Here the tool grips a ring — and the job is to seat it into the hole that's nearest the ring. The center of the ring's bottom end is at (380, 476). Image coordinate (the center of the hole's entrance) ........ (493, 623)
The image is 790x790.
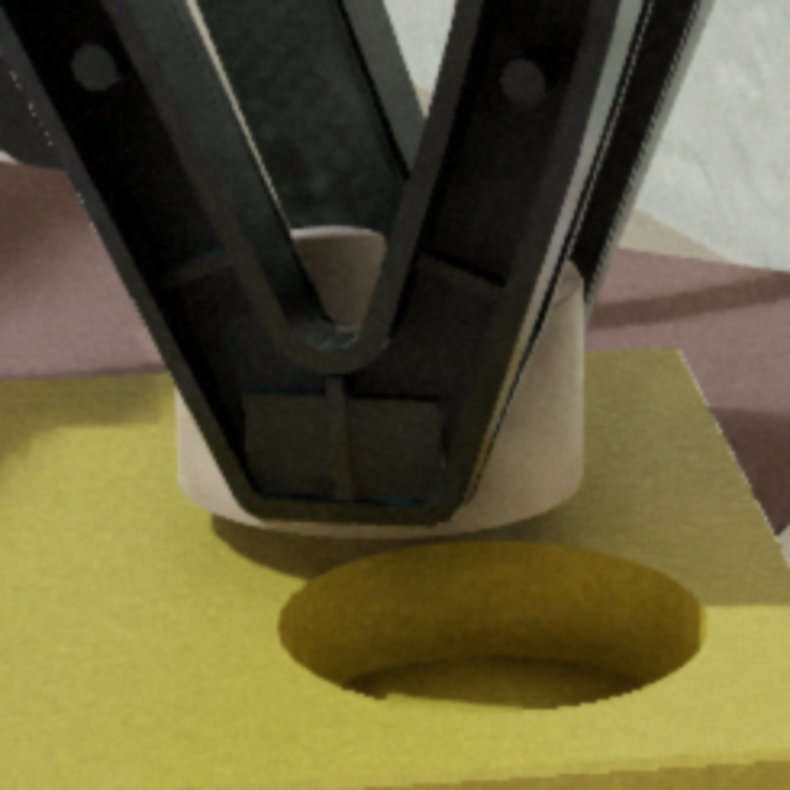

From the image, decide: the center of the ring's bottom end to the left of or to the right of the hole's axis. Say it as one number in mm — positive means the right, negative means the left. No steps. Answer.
-6.9
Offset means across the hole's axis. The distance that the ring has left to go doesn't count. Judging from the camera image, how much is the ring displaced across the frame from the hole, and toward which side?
6.9 mm toward the left
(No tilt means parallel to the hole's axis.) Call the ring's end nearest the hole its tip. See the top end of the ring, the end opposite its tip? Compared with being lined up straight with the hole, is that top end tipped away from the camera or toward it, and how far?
Away from the camera, 4.3 degrees.
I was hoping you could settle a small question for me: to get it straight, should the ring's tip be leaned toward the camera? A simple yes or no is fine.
No
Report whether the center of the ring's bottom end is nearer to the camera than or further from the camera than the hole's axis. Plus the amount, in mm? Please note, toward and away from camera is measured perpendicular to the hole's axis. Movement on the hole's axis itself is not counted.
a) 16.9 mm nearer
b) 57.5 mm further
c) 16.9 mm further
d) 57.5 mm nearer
c
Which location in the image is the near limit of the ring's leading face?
(379, 539)
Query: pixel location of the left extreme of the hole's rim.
(276, 624)
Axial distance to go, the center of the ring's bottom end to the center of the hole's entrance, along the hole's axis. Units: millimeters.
2.9 mm
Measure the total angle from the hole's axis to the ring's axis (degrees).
4.3°
